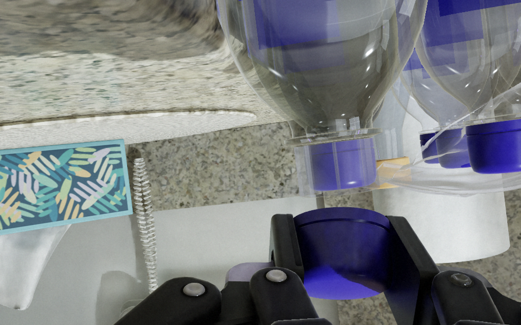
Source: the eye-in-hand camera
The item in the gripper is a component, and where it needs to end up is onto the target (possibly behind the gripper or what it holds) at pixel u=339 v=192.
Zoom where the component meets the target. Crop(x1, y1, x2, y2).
crop(250, 150, 420, 320)
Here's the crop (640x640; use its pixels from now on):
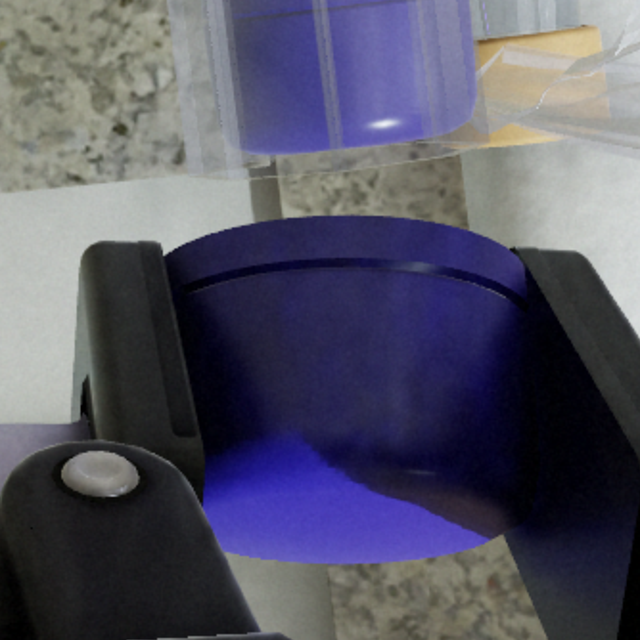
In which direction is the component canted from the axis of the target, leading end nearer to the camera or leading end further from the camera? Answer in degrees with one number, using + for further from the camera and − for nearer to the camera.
27.9
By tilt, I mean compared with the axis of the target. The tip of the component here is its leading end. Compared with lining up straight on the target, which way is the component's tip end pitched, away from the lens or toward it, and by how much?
Away from the lens, 27.9°
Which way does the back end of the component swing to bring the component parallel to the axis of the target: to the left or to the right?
Right
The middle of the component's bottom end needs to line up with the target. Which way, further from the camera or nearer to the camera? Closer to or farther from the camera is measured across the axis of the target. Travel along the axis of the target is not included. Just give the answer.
Further
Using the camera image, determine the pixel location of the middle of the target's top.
x=337, y=159
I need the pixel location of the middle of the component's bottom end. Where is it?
x=333, y=284
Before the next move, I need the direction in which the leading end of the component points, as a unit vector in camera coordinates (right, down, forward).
[0.02, -0.89, 0.45]
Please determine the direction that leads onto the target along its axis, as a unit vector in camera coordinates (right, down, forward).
[-0.12, -0.99, -0.01]
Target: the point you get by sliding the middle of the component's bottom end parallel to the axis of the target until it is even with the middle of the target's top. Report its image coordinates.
x=319, y=171
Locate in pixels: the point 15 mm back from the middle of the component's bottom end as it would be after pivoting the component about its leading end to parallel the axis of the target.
x=355, y=466
